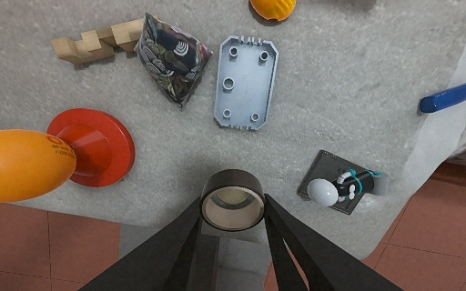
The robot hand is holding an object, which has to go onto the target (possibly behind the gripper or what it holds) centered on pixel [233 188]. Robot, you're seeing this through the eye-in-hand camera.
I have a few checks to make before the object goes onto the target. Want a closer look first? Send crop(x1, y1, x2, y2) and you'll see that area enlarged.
crop(180, 140, 290, 250)
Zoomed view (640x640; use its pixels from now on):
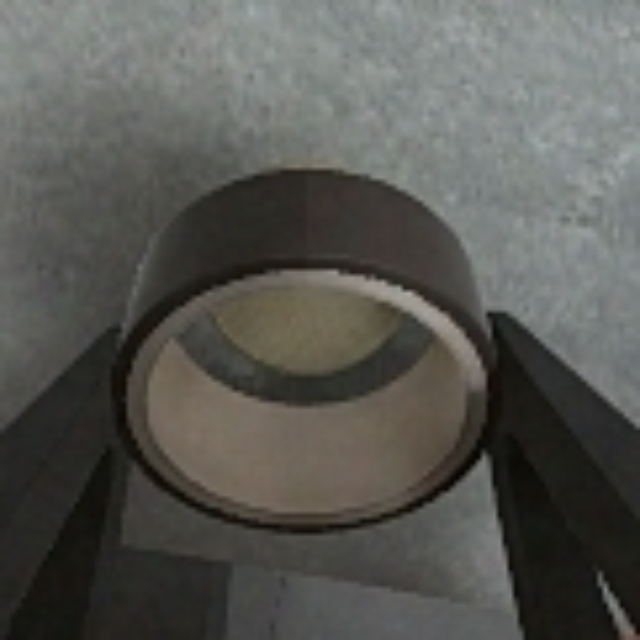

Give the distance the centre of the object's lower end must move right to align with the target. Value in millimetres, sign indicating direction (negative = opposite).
0.2

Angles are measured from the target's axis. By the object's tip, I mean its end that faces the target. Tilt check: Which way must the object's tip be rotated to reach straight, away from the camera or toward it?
The tip must be rotated 14° away from the camera.

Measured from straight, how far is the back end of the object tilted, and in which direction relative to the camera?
14°, away from the camera

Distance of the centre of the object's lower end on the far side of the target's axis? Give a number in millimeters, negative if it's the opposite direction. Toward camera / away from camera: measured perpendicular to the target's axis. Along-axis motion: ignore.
-0.5

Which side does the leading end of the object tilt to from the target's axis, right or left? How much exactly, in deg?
1° right

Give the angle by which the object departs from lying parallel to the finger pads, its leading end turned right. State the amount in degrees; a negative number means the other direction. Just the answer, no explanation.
0
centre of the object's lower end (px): (306, 308)
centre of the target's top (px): (307, 284)
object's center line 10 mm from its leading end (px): (306, 364)
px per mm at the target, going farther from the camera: 6.0
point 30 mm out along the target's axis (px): (311, 417)
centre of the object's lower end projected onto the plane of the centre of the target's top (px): (305, 281)
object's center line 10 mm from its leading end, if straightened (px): (307, 349)
